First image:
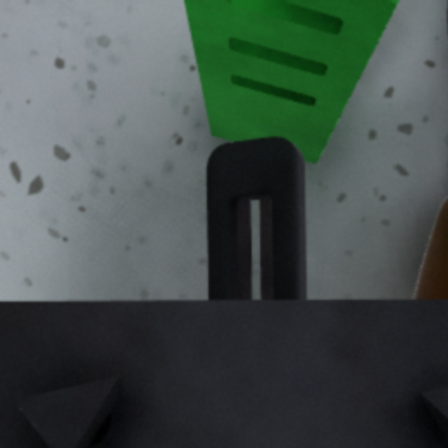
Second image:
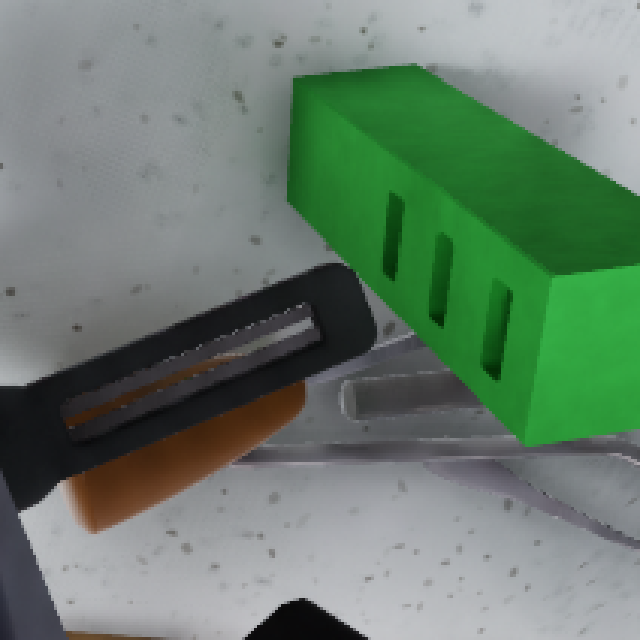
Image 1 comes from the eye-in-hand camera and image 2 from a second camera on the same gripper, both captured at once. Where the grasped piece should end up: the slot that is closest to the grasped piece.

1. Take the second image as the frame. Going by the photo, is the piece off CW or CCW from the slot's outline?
It's off 26° CCW.
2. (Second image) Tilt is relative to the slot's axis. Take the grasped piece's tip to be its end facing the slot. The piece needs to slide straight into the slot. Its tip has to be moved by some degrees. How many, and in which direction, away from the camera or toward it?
4 degrees, away from the camera.
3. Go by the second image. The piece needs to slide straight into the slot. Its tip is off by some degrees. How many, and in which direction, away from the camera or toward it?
4 degrees, toward the camera.
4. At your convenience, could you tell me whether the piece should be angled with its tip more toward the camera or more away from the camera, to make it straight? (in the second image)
Away
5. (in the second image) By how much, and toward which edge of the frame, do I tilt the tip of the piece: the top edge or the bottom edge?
14° toward the bottom edge
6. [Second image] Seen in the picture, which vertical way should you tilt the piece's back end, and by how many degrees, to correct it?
Up, 14°
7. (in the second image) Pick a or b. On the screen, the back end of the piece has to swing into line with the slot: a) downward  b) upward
b
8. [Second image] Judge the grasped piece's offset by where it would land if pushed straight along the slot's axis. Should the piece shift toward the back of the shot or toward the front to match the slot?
Toward the back
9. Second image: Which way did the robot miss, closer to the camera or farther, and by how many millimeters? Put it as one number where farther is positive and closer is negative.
-3.2 mm
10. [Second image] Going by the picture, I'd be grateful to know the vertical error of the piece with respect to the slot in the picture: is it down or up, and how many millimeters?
Down, 1.6 mm
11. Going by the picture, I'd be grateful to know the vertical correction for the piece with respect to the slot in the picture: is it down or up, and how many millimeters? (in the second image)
Up, 1.6 mm
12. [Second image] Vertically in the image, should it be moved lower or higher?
Higher
